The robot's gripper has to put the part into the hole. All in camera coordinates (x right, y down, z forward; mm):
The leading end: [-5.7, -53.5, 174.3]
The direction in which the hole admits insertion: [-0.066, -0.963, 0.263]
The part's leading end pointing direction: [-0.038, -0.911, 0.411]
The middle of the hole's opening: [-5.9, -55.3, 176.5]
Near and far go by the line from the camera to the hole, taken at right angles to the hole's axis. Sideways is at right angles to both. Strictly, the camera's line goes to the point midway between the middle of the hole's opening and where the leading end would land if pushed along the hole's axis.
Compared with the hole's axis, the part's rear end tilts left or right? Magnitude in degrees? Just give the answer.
Left, 1.5 deg
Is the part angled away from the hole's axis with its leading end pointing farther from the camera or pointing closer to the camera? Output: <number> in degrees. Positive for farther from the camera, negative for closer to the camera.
9.0
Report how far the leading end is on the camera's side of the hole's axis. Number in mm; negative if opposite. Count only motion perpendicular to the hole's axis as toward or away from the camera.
2
